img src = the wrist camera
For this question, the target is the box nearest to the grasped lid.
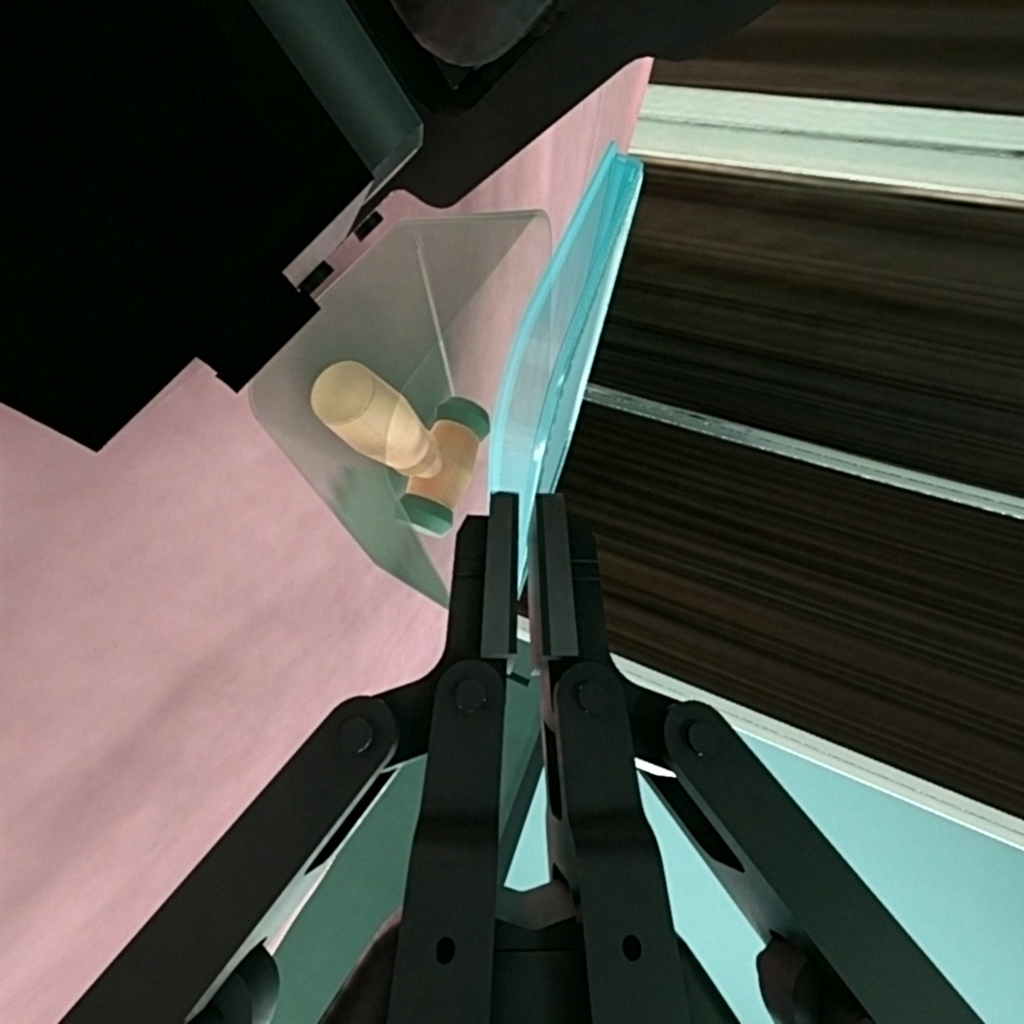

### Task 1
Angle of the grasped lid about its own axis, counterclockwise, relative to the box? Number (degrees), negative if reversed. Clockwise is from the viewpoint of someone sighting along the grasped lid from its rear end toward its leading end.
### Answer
-2

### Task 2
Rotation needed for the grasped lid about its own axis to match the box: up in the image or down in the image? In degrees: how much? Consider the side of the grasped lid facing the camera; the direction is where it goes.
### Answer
down, 2 deg

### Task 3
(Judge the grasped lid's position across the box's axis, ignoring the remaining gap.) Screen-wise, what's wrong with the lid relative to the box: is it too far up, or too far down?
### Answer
It's too far up on the screen.

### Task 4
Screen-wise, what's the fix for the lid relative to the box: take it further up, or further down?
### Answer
Take it further down on the screen.

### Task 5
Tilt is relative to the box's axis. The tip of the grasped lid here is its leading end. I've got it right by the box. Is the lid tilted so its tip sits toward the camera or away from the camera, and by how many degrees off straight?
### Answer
Tip toward the camera, 8°

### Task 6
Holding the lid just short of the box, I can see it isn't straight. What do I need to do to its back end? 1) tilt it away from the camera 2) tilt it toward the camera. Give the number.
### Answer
2
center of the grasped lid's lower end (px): [539, 425]
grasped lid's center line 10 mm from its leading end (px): [565, 432]
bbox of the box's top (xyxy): [357, 186, 551, 628]
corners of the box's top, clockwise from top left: [551, 186], [546, 457], [463, 628], [357, 438]
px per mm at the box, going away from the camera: 0.8
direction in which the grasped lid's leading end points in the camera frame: [-0.95, -0.29, 0.11]
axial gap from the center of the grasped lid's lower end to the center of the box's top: 12 mm
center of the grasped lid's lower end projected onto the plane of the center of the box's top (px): [508, 416]
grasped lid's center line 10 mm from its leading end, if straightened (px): [564, 432]
